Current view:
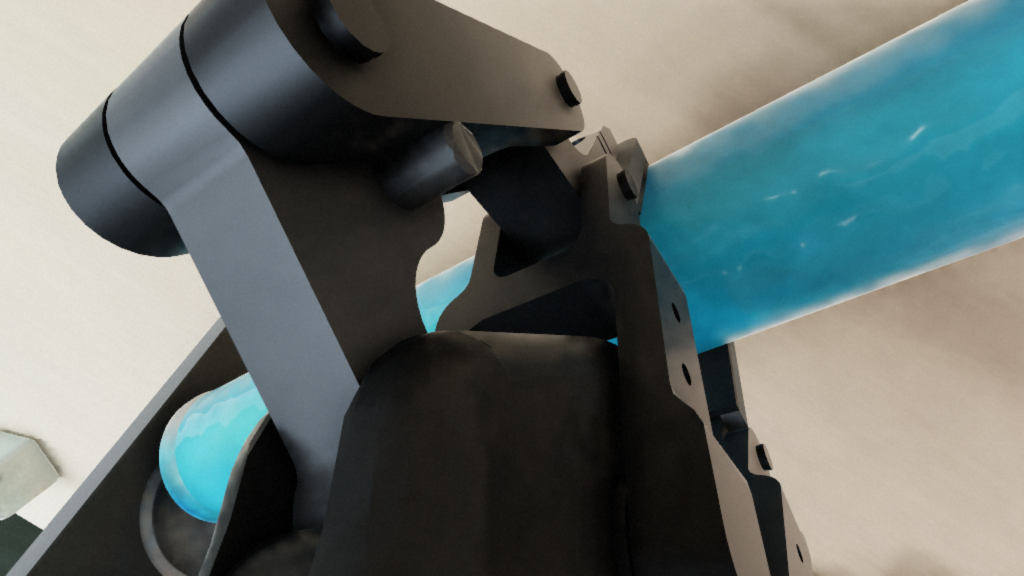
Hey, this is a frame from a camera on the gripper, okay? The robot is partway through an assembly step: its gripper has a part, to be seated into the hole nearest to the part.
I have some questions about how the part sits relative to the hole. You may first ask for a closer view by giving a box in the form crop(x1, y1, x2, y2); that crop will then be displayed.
crop(0, 186, 390, 576)
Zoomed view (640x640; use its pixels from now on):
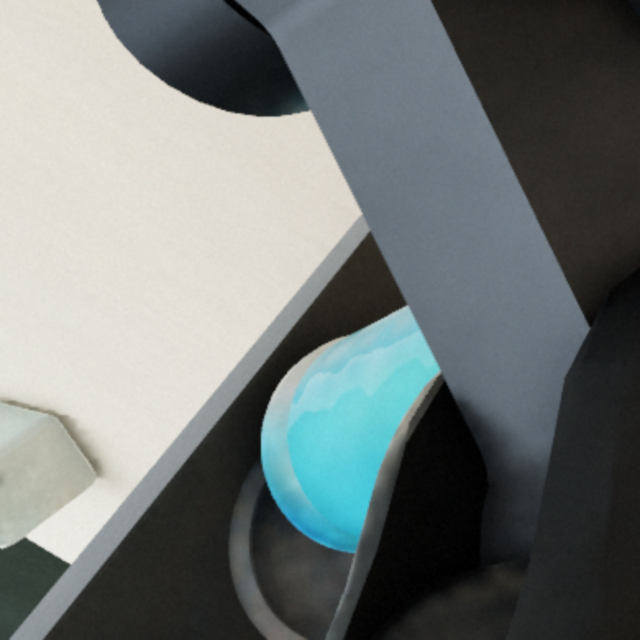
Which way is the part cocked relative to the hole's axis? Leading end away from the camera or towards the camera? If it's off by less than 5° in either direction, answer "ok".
Towards
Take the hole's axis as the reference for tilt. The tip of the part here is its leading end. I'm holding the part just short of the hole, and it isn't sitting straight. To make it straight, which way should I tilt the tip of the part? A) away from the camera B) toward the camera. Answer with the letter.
A
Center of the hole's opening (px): x=373, y=522
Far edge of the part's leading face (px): x=451, y=413
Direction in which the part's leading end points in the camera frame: [-0.83, 0.40, 0.39]
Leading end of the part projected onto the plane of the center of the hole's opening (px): x=356, y=447
